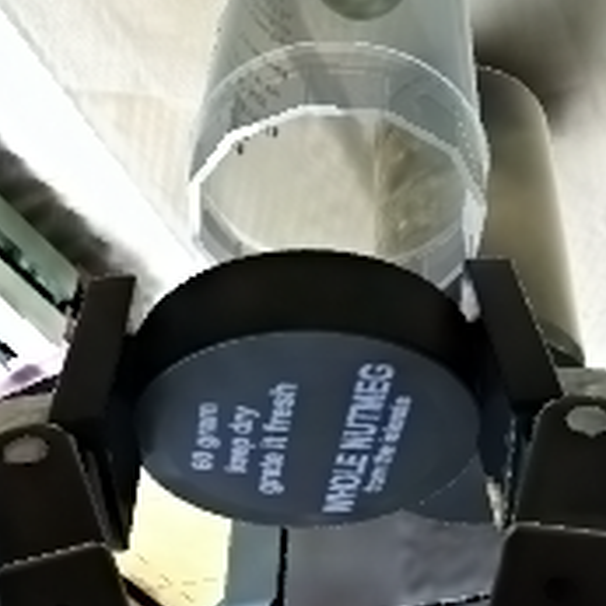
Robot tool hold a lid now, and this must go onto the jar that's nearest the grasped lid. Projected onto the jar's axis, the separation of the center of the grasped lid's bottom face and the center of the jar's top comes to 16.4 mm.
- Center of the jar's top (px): [336, 223]
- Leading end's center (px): [305, 366]
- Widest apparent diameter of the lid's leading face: 343 px
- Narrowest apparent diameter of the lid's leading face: 210 px
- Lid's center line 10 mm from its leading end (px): [306, 423]
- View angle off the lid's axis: 53°
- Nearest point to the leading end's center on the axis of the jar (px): [333, 307]
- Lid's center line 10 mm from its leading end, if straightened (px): [302, 422]
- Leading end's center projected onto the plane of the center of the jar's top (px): [310, 284]
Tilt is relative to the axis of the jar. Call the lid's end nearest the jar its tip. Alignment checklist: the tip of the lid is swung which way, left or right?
left
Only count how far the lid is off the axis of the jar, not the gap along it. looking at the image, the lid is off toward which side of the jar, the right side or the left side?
the left side
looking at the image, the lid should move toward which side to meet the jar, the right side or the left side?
the right side
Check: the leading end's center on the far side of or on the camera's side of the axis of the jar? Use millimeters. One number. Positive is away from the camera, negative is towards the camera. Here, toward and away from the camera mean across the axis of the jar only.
13.5
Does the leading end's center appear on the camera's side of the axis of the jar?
No
